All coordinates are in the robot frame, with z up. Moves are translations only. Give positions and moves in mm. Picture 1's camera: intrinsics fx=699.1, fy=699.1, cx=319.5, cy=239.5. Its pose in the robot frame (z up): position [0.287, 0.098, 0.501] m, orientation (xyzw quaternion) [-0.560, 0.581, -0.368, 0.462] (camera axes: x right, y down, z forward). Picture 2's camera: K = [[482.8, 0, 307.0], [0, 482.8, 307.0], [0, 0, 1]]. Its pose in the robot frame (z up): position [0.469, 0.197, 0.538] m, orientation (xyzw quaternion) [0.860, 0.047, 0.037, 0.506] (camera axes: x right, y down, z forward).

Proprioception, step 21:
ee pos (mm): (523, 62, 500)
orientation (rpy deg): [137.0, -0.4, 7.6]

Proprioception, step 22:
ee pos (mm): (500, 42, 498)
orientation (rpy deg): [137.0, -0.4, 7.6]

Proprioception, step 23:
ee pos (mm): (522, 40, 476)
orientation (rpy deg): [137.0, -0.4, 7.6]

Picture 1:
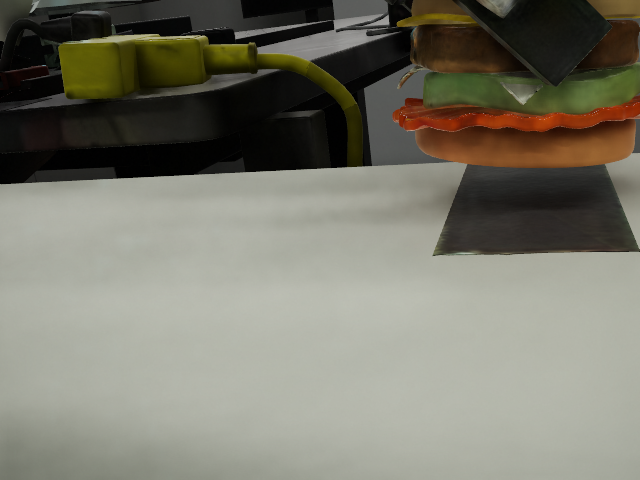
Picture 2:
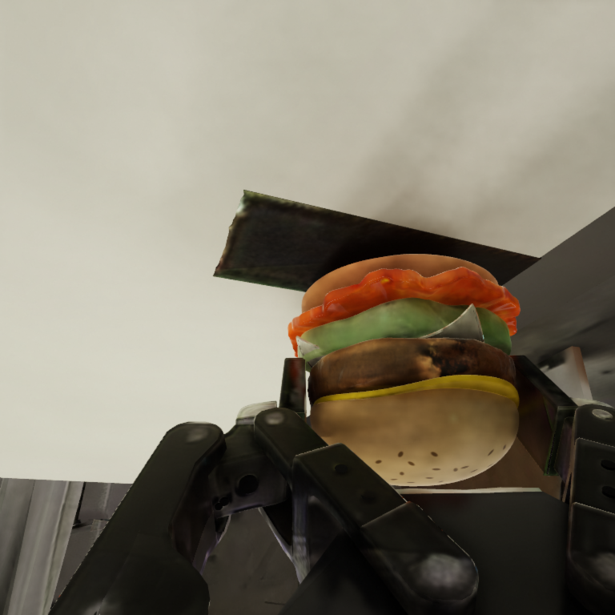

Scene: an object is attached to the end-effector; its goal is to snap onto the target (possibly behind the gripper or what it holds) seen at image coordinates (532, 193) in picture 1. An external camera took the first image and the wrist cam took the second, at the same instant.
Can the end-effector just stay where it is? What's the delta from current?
(0, 0, 0)
